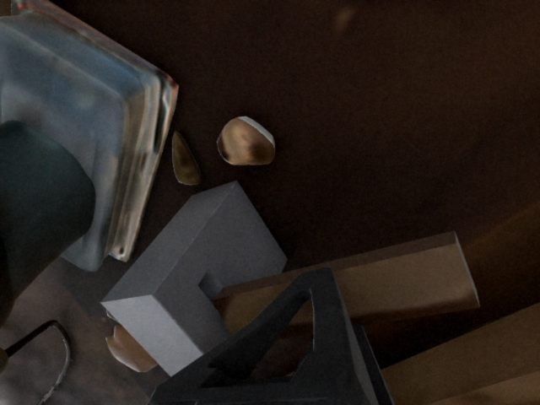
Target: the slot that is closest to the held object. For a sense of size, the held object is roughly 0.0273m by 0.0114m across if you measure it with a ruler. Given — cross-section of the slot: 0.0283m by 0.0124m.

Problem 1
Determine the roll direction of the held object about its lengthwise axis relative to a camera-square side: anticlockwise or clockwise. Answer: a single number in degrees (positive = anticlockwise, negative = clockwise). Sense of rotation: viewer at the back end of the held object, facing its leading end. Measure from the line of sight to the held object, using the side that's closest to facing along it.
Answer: 28
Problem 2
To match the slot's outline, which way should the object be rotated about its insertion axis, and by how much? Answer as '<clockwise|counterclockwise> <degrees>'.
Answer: counterclockwise 14
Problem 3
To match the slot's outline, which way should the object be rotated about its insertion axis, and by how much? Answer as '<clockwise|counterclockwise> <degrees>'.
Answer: counterclockwise 14
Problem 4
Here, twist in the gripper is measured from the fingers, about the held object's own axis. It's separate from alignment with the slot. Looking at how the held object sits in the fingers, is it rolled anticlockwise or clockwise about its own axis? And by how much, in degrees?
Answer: 12° clockwise
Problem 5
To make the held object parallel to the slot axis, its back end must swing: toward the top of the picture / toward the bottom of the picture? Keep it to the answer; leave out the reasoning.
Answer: Down
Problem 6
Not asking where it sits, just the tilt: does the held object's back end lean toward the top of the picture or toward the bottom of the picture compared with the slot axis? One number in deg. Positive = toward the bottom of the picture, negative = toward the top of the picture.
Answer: -5
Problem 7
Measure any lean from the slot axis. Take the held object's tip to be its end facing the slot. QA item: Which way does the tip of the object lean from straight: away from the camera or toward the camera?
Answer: The tip leans 5° toward the camera.
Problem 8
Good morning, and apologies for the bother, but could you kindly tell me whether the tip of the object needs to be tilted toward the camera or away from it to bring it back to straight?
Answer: Away
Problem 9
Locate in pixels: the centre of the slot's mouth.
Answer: [218, 295]
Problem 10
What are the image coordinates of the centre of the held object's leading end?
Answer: [229, 316]
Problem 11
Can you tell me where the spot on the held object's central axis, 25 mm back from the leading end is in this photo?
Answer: [271, 308]
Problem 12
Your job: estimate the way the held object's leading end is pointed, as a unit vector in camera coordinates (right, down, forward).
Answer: [-0.84, 0.29, 0.45]
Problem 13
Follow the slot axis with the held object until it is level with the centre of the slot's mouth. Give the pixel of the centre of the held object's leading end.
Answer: [220, 317]
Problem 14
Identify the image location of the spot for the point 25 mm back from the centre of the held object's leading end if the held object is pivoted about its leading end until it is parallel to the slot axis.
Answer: [269, 313]
